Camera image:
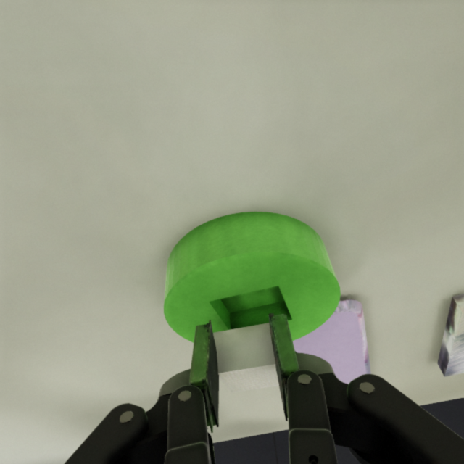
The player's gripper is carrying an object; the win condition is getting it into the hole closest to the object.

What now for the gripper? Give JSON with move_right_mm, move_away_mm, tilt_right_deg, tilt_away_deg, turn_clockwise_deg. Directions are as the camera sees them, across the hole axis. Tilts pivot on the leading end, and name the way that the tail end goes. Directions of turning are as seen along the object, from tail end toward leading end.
{"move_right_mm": 4.3, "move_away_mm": -13.9, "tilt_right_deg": 0, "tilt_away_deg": -1, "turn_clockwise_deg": -3}
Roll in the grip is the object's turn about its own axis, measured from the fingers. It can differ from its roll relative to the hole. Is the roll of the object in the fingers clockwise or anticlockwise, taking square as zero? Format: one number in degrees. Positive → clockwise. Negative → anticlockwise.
-7
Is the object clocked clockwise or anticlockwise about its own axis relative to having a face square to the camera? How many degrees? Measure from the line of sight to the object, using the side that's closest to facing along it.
anticlockwise, 8 degrees
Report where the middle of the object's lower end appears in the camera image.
(247, 339)
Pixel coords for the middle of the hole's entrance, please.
(252, 311)
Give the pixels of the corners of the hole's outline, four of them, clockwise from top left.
(209, 301), (281, 285), (291, 319), (228, 332)
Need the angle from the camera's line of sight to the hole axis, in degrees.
59 degrees
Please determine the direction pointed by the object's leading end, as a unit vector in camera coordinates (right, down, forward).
[-0.07, -0.72, 0.68]
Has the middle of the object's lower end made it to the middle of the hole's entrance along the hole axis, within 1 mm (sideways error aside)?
no
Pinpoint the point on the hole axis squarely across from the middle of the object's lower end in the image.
(254, 325)
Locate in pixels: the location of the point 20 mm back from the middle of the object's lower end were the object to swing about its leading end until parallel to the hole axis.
(252, 378)
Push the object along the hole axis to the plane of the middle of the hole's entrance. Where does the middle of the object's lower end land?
(246, 325)
